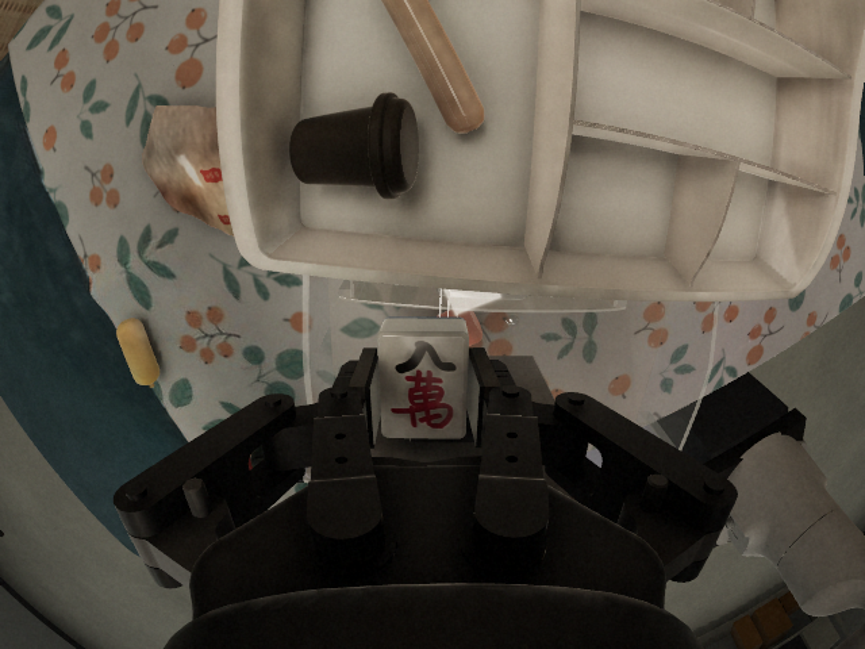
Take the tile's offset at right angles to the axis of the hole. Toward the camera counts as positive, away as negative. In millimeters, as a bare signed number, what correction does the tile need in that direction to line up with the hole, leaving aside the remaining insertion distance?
-5.5

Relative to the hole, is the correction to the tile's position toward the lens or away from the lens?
Away from the lens

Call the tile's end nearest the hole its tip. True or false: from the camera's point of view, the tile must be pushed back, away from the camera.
True

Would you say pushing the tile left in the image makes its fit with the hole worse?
Yes

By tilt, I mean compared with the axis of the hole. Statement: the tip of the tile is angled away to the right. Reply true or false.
true

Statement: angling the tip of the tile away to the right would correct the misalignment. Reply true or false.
false

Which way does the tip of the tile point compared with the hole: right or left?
Right

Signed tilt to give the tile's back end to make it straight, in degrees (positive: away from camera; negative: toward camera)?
-7°
